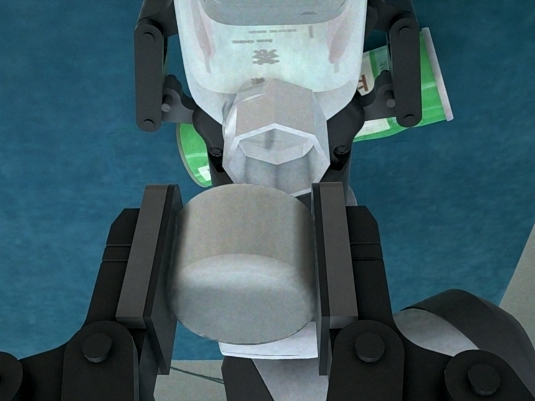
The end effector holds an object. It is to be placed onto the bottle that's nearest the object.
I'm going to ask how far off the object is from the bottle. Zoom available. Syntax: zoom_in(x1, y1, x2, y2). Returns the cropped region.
zoom_in(50, 91, 360, 401)
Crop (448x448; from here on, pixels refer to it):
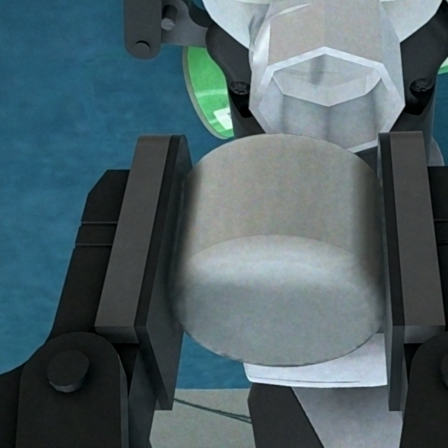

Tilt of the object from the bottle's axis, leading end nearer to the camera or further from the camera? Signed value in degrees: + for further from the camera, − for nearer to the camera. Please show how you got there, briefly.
Leading end at [284, 203]
20 mm back along its center line: [278, 308]
If it were straight, that would be at [279, 309]
The difference has a component of 0.3 px nearer to the camera
At about 3.88 px/mm, that's 0.3 / 3.88 = 0.1 mm
Its tail end leans asin(0.1 / 20) = 0° that way
Final answer: 0

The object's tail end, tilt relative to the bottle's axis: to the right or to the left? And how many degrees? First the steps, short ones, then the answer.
Leading end at [284, 203]
20 mm back along its center line: [278, 308]
If it were straight, that would be at [279, 309]
The difference has a component of 1.0 px to the left
At about 6.92 px/mm, that's 1.0 / 6.92 = 0.1 mm
Its tail end leans asin(0.1 / 20) = 0° that way
Final answer: 0 degrees

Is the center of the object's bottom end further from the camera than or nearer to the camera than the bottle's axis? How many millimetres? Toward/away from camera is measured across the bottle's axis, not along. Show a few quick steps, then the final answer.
Leading end at [284, 203], bottle at [326, 107]
Gap along the axis ≈ 18.2 mm
Pushed straight on, it lands at [287, 123]
Its miss has a component of 17.0 px further from the camera
Scale that way ≈ 4.17 px/mm
Offset = 17.0 / 4.17 = 4.1 mm
Final answer: 4.1 mm further

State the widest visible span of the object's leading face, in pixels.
203

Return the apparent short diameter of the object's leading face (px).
132
